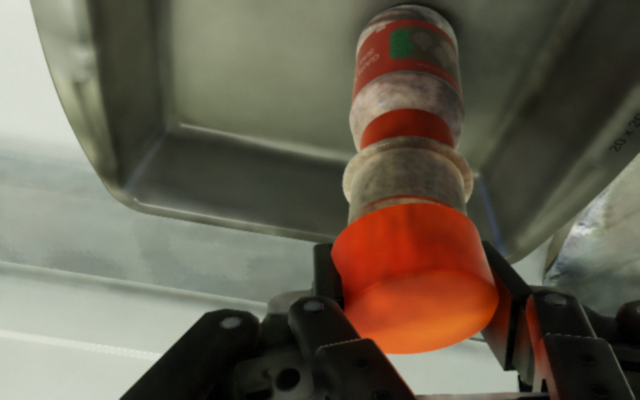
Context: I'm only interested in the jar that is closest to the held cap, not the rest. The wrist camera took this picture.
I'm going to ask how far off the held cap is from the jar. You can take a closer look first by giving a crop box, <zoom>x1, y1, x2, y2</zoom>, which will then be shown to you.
<zoom>240, 60, 560, 380</zoom>
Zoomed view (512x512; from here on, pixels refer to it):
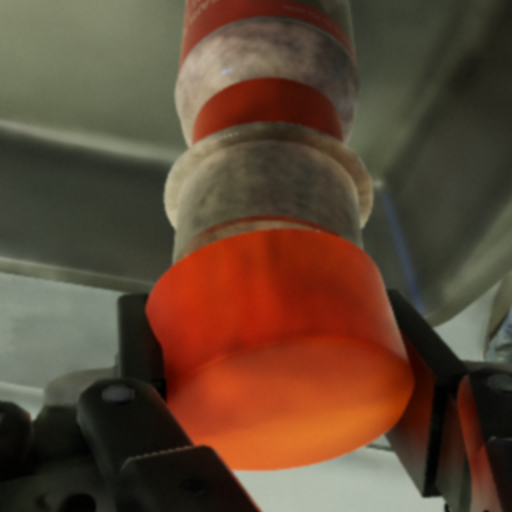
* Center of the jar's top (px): [267, 281]
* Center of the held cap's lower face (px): [262, 305]
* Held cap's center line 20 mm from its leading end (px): [282, 400]
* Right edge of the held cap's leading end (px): [381, 290]
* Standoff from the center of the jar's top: 13.0 mm
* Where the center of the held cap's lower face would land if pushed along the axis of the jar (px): [261, 252]
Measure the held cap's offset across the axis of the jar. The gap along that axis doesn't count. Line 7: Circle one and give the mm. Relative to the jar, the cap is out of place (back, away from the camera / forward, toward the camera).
Forward, toward the camera, 8.9 mm
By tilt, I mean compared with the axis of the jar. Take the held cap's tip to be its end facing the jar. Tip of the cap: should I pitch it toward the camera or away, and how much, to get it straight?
Away, 2°
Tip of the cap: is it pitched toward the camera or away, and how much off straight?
Toward, 2°
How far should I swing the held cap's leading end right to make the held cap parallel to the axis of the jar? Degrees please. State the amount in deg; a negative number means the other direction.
+9
